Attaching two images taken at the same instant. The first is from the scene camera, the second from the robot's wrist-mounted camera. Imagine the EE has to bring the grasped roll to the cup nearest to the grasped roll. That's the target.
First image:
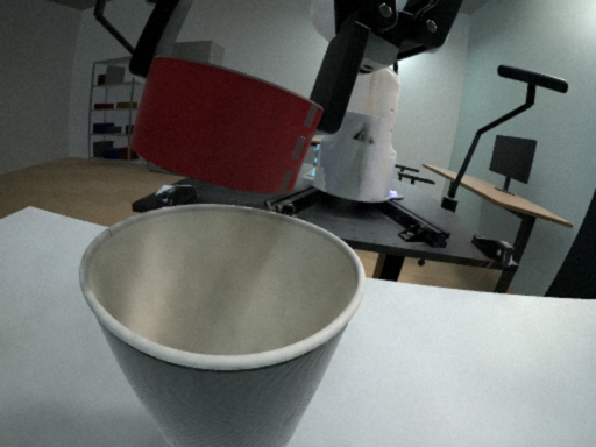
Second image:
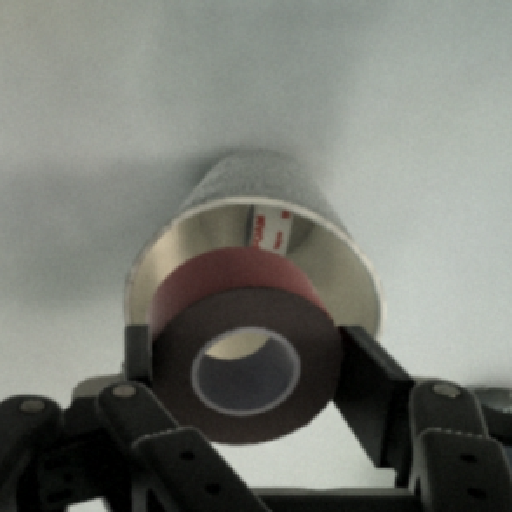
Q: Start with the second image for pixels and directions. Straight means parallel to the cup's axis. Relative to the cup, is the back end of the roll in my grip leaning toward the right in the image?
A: Yes
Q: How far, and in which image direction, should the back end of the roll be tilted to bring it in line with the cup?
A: 12° to the left
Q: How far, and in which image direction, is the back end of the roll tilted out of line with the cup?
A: 12° to the right
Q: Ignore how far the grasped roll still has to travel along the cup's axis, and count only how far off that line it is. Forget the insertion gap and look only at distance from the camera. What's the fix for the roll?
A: Move it away from the camera.
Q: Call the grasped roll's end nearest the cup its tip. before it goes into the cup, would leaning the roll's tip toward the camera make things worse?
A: yes
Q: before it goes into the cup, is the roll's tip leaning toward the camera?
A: yes
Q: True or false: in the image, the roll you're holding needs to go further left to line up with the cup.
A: False
